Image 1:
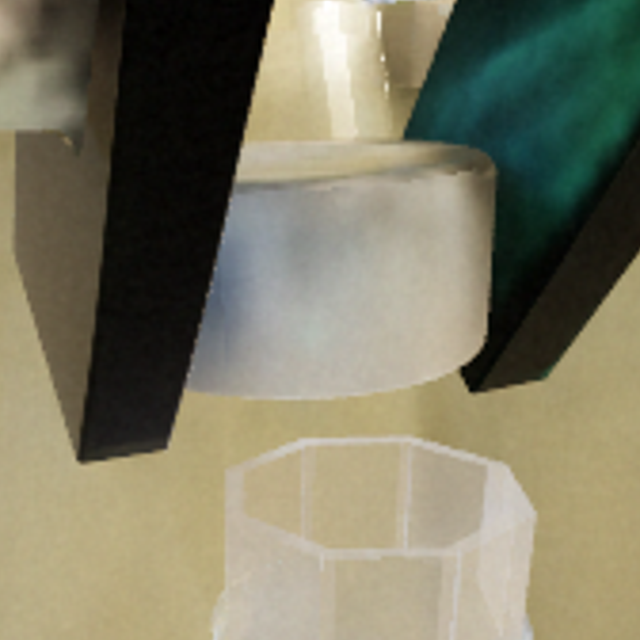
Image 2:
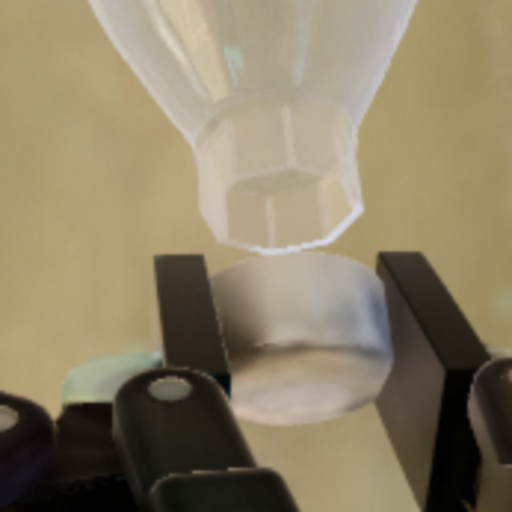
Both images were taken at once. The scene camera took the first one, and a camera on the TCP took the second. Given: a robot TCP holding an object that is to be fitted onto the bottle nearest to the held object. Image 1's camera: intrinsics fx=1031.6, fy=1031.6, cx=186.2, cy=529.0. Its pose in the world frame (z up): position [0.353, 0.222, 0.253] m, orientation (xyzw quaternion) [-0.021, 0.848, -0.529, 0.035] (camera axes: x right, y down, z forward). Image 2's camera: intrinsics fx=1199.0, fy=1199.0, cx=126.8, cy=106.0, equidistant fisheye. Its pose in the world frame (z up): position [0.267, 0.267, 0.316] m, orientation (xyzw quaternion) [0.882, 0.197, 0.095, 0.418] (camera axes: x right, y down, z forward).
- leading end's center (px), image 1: (295, 347)
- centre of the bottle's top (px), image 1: (372, 489)
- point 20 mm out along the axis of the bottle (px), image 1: (384, 208)
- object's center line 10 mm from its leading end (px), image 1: (294, 214)
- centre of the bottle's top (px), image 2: (281, 211)
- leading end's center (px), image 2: (288, 299)
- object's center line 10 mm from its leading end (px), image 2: (294, 361)
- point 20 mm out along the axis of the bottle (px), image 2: (293, 337)
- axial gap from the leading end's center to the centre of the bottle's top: 8 mm
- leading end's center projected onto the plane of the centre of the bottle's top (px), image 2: (283, 249)
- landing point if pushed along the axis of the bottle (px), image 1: (294, 447)
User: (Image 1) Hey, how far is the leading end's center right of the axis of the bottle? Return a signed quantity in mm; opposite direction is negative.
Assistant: -6
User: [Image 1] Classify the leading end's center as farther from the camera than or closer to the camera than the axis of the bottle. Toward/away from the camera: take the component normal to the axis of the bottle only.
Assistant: farther
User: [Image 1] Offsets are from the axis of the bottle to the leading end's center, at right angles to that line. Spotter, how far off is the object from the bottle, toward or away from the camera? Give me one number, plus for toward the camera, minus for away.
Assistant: -8 mm
